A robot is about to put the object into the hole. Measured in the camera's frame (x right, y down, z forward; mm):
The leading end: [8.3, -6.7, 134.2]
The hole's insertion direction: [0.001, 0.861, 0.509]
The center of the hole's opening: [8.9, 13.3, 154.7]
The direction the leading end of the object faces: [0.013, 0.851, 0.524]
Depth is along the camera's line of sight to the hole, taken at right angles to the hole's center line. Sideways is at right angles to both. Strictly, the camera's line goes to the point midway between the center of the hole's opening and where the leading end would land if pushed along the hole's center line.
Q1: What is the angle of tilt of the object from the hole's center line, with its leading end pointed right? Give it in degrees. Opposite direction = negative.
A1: 1

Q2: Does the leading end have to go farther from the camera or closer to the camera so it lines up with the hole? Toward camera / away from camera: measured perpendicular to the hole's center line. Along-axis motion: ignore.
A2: farther

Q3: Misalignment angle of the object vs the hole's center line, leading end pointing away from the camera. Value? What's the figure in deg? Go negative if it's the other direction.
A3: 1
